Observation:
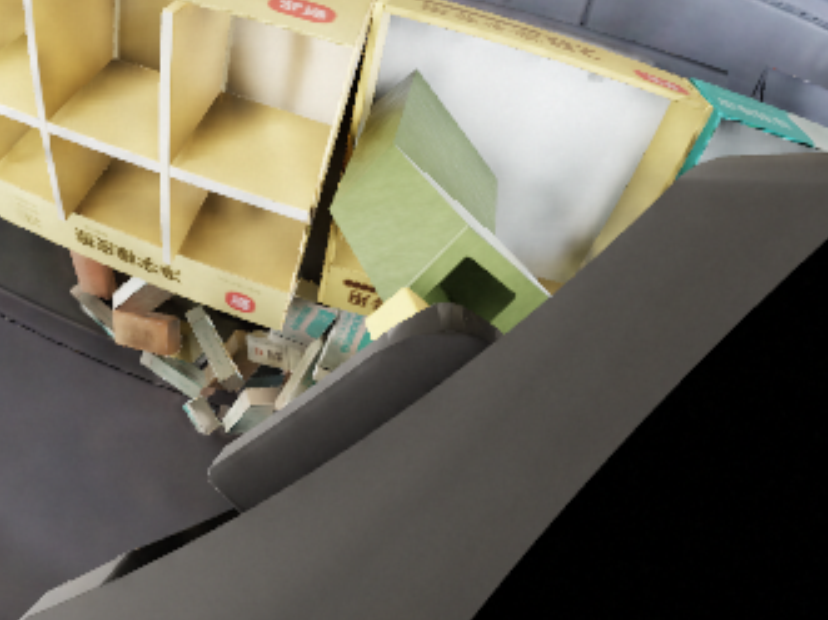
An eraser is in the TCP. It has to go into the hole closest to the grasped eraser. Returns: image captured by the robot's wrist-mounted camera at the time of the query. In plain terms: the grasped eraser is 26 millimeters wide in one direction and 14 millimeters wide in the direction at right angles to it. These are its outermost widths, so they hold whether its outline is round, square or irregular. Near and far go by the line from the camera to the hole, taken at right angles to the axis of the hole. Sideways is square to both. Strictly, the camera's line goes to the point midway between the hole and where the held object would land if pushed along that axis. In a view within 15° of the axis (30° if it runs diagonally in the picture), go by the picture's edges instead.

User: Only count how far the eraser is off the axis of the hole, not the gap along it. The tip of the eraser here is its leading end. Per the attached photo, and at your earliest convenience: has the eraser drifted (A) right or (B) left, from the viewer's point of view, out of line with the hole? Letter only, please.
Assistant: B

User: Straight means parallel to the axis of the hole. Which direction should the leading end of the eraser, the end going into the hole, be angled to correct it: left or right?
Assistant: left

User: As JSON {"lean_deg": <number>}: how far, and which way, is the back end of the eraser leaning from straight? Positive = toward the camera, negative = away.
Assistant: {"lean_deg": 7.0}
